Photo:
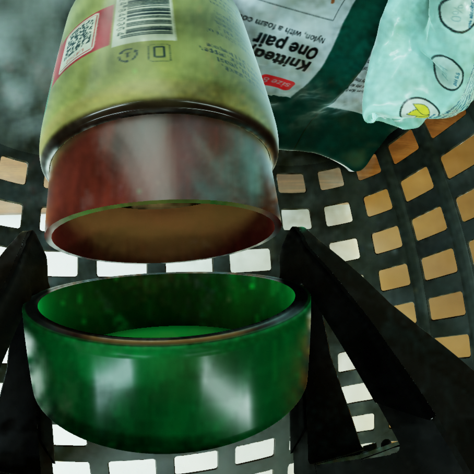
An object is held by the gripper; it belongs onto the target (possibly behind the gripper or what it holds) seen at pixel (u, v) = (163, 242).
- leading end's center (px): (166, 294)
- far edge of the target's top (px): (164, 263)
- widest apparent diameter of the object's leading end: 290 px
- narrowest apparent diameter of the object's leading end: 73 px
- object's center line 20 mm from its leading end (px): (169, 369)
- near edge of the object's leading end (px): (168, 346)
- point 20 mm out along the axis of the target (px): (167, 322)
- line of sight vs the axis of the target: 76°
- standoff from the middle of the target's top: 13 mm
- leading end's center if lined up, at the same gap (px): (166, 294)
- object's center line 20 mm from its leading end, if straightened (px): (170, 377)
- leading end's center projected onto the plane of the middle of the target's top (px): (163, 240)

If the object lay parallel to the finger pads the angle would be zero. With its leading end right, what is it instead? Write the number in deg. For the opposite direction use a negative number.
0

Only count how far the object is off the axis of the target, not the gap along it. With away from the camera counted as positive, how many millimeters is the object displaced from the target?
-2 mm

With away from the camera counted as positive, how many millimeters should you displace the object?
2 mm

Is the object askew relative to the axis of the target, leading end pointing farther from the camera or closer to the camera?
closer

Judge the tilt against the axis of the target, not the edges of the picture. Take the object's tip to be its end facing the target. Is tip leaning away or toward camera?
toward
